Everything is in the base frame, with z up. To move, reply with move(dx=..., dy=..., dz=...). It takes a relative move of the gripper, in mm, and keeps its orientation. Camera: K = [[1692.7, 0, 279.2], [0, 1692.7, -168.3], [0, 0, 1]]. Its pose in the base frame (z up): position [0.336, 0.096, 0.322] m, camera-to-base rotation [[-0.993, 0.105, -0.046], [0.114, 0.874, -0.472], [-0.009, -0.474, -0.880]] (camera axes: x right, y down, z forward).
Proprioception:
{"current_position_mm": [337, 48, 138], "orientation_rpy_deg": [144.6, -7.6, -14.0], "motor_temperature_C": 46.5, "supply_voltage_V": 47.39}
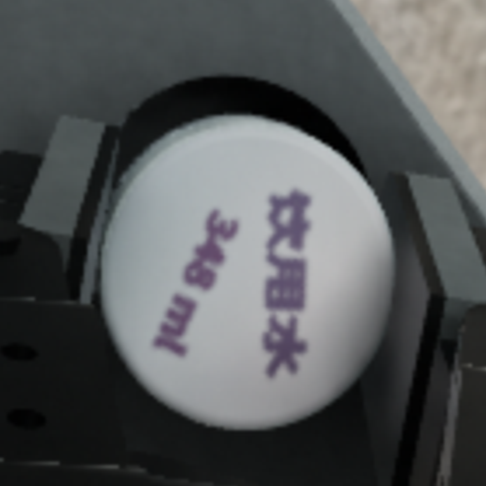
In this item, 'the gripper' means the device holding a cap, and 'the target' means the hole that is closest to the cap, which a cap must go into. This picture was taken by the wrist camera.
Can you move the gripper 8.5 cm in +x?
move(dx=85, dy=0, dz=0)
